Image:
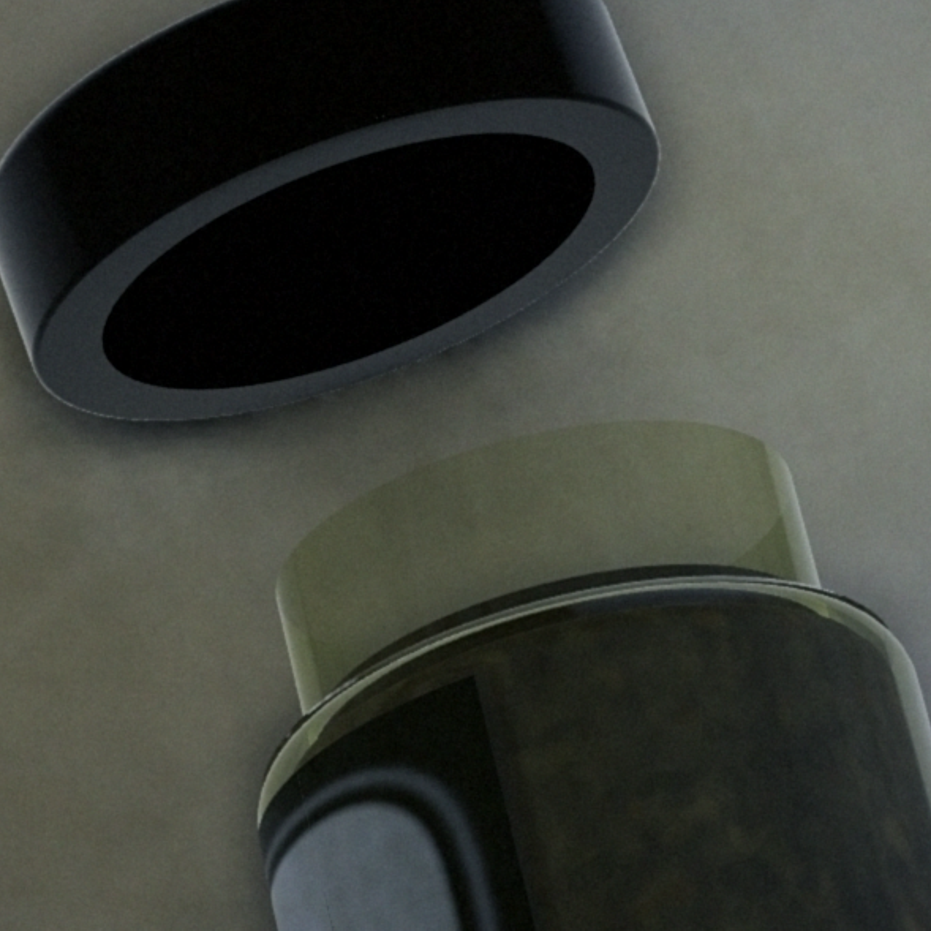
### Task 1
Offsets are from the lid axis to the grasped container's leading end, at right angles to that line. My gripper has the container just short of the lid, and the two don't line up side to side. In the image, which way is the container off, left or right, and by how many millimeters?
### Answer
Right, 4.9 mm

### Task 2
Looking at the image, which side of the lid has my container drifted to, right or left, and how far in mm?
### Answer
Right, 4.9 mm

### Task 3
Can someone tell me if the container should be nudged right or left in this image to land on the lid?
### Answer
It should be nudged left.

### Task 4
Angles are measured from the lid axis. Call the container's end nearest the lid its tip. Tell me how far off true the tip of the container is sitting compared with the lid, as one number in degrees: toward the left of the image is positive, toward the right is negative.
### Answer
-6.4°

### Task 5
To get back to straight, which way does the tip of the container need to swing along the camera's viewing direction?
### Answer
Toward the camera

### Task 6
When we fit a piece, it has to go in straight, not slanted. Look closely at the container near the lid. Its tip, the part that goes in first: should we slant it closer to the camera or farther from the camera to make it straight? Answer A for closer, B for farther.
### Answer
A

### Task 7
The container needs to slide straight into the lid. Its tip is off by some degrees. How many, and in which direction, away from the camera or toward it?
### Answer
3.9 degrees, away from the camera.

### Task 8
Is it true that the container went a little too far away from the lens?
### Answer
No

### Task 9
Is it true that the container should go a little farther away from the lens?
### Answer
Yes

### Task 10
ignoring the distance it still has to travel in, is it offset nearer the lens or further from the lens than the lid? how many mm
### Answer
nearer the lens, 2.7 mm
